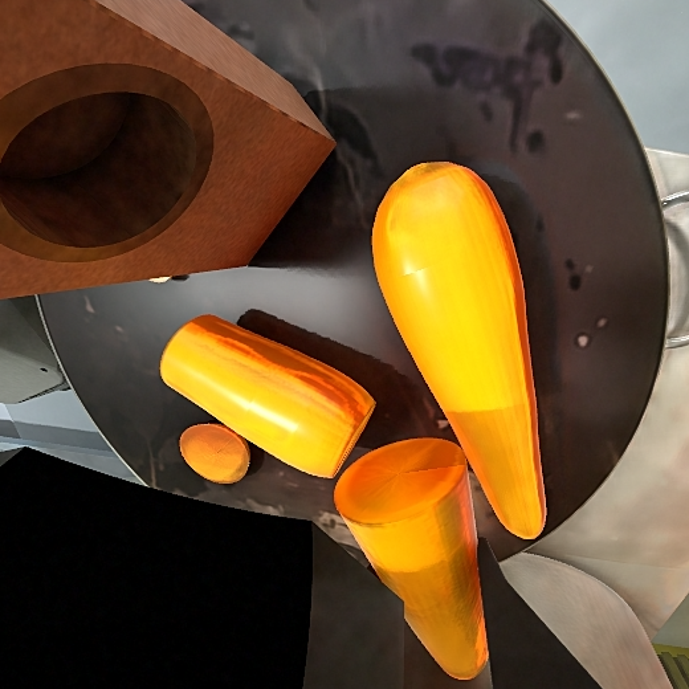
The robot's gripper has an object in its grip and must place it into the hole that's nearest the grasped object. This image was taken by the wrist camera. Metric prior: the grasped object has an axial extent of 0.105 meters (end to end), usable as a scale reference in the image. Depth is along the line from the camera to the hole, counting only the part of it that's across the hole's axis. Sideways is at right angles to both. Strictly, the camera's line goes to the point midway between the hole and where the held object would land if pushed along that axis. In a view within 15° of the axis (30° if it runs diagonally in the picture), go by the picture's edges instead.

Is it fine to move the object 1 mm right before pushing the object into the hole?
Not yet. Tilt the object's back end 21° right and 16° to the near side, pivoting on its leading end. Then make that move, and guide it straight in.
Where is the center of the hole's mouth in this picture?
(116, 180)
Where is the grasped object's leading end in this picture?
(399, 473)
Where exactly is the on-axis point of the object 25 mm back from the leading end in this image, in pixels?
(418, 527)
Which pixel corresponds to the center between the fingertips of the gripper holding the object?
(433, 556)
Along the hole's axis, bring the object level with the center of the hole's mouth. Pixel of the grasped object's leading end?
(112, 181)
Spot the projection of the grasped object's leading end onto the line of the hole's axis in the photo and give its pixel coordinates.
(401, 471)
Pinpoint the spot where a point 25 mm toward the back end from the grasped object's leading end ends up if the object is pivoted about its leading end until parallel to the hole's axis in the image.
(446, 521)
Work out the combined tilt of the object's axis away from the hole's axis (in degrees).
26
